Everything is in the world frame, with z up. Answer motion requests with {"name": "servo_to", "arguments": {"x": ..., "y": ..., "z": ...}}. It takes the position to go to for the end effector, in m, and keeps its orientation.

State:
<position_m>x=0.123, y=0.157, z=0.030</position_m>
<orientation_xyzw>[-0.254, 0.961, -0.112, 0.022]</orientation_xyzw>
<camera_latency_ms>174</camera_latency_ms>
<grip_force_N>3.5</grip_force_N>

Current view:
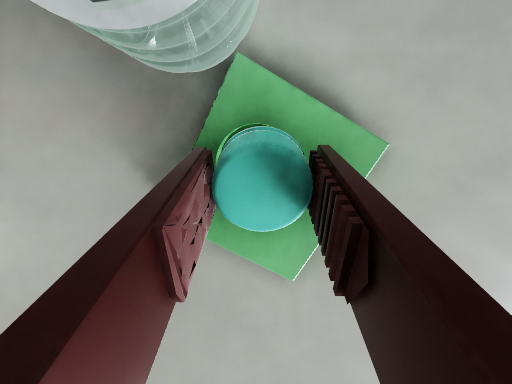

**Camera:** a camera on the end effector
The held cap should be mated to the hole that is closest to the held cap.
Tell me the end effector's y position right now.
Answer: 0.157
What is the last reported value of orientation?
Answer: [-0.254, 0.961, -0.112, 0.022]
